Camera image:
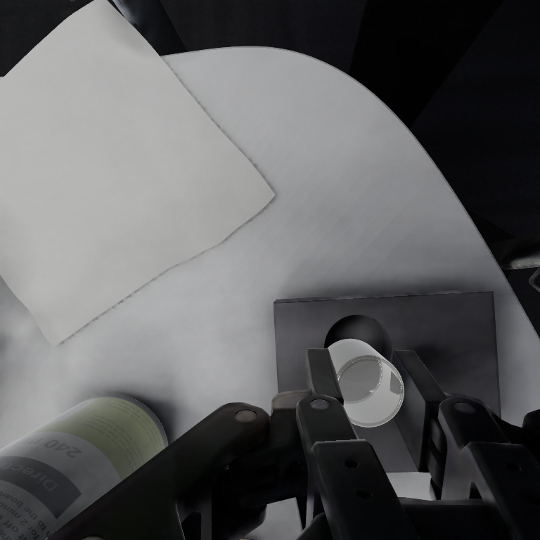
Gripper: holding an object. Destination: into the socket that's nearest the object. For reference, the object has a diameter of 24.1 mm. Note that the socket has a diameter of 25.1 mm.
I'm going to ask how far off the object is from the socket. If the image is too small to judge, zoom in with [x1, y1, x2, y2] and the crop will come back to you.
[270, 310, 450, 490]
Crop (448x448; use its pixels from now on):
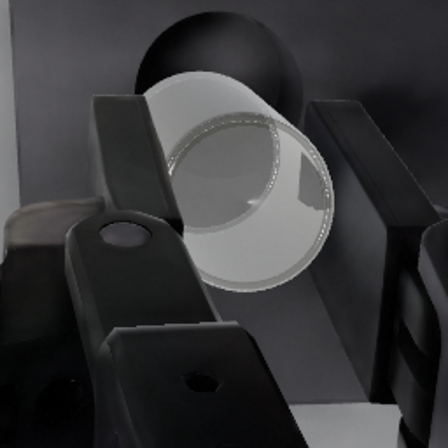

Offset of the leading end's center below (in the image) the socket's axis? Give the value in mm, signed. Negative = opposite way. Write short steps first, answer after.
Leading end at (199, 152), socket at (218, 95)
Gap along the axis ≈ 2.1 mm
Pushed straight in, it lands at (198, 149)
Its miss has a component of 55.1 px toward the bottom of the picture
Scale that way ≈ 6.67 px/mm
Offset = 55.1 / 6.67 = 8.3 mm
Answer: 8.3

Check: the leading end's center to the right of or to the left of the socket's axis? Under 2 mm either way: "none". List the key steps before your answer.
Leading end at (199, 152), socket at (218, 95)
Gap along the axis ≈ 2.1 mm
Pushed straight in, it lands at (198, 149)
Its miss has a component of 20.8 px to the left
Scale that way ≈ 6.71 px/mm
Offset = 20.8 / 6.71 = 3.1 mm
Answer: Left

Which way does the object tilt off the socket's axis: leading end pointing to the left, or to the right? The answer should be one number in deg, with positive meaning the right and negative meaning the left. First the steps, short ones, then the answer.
Leading end at (199, 152)
30 mm back along its center line: (238, 195)
If it were straight, that would be at (223, 197)
The difference has a component of 15.1 px to the right
At about 8.09 px/mm, that's 15.1 / 8.09 = 1.9 mm
Its rear end leans asin(1.9 / 30) = 4° that way, so its leading end points to the left
Answer: -4
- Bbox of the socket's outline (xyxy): [135, 11, 303, 178]
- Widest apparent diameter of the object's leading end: 163 px
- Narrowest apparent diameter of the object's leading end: 160 px
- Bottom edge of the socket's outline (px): (219, 178)
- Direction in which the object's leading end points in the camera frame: [0.00, 0.02, 1.00]
